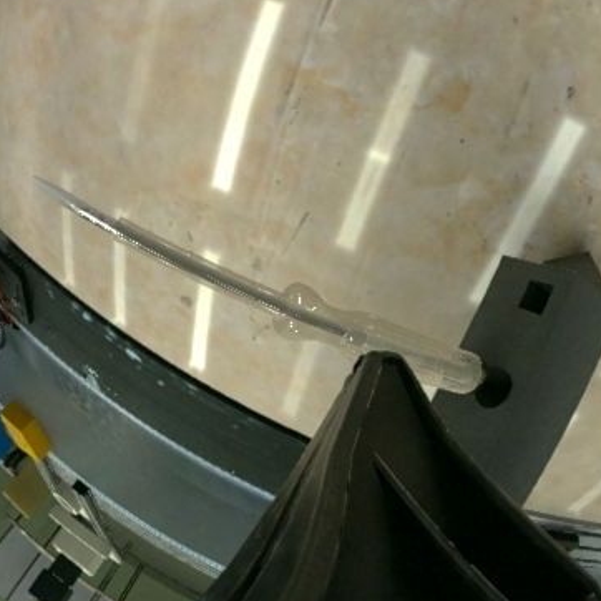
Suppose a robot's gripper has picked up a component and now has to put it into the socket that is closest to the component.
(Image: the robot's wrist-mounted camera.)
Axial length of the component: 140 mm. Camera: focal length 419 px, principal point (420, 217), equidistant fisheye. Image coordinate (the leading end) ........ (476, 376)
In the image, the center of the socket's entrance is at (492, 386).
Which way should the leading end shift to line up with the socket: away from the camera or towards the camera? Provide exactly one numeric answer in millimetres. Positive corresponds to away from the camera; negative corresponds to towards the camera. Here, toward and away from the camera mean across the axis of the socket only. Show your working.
Leading end at (476, 376), socket at (492, 386)
Gap along the axis ≈ 5.6 mm
Pushed straight in, it lands at (485, 379)
Its miss has a component of 9.2 px away from the camera
Scale that way ≈ 2.19 px/mm
Offset = 9.2 / 2.19 = 4.2 mm
Answer: -4.2

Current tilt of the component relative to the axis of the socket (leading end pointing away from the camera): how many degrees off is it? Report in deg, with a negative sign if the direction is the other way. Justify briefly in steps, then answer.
Leading end at (476, 376)
50 mm back along its center line: (363, 338)
If it were straight, that would be at (363, 332)
The difference has a component of 2.1 px towards the camera
At about 2.03 px/mm, that's 2.1 / 2.03 = 1.0 mm
Its rear end leans asin(1.0 / 50) = 1° that way, so its leading end points away from the camera
Answer: 1

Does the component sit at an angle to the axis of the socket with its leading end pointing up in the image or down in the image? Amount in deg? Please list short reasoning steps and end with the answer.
Leading end at (476, 376)
50 mm back along its center line: (363, 338)
If it were straight, that would be at (363, 332)
The difference has a component of 5.4 px down in the image
At about 3.63 px/mm, that's 5.4 / 3.63 = 1.5 mm
Its rear end leans asin(1.5 / 50) = 2° that way, so its leading end points up in the image
Answer: up, 2°
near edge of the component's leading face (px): (489, 380)
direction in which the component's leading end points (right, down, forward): [0.69, 0.45, 0.56]
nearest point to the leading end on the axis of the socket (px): (483, 383)
